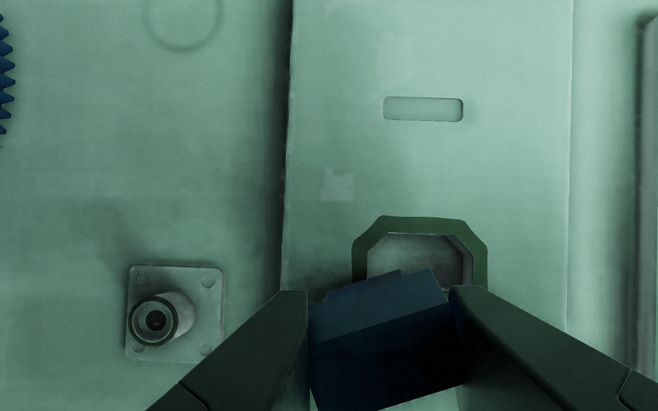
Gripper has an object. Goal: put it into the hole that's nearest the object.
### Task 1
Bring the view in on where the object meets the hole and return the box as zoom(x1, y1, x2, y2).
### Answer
zoom(190, 71, 530, 411)
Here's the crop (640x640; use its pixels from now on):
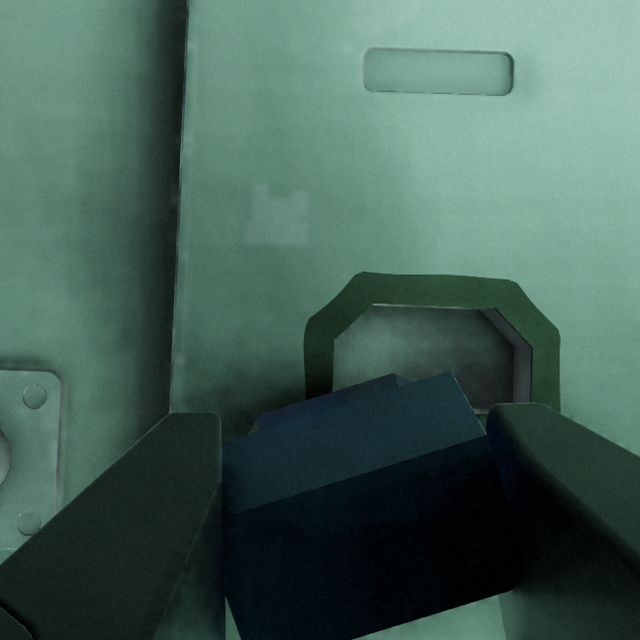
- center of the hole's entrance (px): [434, 358]
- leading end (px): [338, 433]
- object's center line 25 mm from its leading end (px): [365, 544]
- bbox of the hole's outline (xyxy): [334, 304, 532, 414]
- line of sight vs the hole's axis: 5 degrees
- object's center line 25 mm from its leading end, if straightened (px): [348, 458]
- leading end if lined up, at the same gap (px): [440, 359]
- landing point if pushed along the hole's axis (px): [337, 429]

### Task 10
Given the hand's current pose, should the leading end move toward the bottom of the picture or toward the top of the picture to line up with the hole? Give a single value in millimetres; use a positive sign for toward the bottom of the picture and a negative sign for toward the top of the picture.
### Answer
-7

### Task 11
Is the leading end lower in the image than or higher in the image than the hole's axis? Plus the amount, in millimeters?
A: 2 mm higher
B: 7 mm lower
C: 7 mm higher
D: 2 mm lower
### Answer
B

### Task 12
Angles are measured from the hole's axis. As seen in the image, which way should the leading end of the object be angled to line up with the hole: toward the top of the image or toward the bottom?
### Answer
bottom

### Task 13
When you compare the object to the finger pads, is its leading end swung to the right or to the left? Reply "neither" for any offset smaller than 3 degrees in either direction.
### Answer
neither

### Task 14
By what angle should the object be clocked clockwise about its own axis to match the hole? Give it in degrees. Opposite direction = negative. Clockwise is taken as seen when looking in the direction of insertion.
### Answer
22

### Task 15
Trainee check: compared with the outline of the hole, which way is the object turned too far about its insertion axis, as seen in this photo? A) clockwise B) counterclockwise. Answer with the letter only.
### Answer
B
